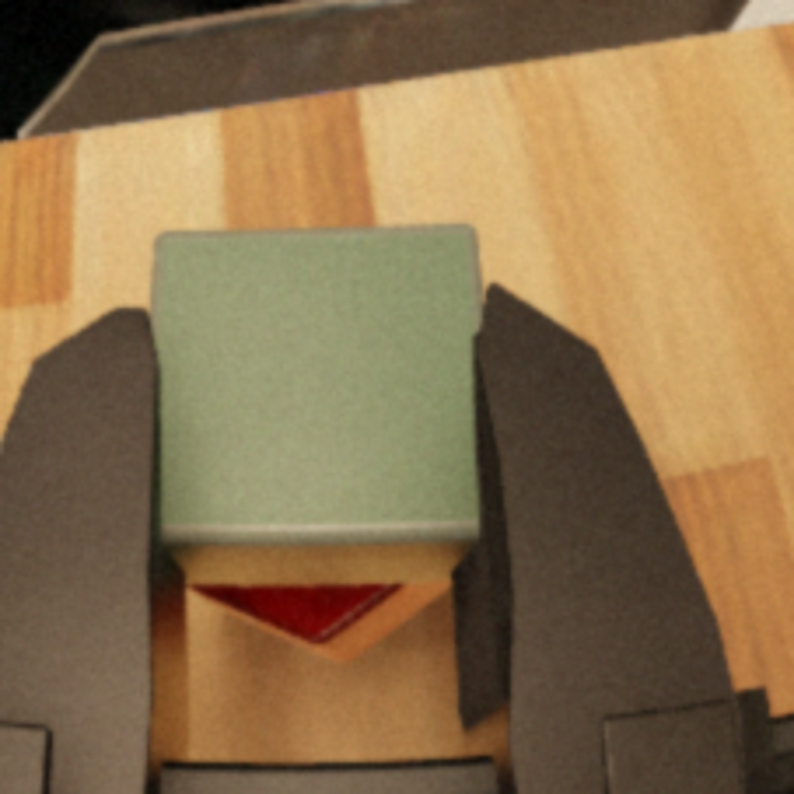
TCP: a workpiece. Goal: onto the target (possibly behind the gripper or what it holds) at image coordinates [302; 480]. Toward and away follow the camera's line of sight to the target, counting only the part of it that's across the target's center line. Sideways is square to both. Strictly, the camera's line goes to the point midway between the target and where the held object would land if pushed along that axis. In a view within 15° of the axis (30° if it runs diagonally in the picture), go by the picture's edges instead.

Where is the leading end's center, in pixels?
(320, 457)
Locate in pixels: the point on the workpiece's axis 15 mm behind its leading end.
(316, 418)
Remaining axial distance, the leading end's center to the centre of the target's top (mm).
19.8 mm
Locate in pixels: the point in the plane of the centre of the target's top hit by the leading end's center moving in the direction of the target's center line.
(339, 499)
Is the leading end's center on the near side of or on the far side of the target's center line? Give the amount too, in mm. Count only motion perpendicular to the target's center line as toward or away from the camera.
4.6 mm to the near side
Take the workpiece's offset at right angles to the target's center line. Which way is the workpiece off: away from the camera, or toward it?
toward
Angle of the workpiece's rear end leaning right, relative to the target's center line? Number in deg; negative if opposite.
+4
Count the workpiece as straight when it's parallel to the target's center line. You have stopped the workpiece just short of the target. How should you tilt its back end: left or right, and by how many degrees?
Left, 4°
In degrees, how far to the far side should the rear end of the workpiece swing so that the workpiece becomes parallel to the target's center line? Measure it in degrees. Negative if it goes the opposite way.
+4
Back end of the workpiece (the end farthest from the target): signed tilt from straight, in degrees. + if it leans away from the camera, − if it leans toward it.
-4°
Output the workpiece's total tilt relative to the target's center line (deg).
6
